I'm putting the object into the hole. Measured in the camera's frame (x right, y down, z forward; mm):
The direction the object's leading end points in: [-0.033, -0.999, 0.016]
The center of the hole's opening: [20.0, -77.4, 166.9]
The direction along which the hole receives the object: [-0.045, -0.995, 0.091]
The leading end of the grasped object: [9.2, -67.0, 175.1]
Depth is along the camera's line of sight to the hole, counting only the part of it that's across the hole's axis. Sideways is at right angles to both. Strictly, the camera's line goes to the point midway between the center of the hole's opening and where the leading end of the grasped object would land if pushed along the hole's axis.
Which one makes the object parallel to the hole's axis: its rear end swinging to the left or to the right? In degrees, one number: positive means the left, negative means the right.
-1
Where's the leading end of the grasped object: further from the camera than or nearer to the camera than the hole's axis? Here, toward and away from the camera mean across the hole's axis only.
further
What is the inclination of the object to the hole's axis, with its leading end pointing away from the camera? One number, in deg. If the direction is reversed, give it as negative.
-4
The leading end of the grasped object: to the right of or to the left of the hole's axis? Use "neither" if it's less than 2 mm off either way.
left
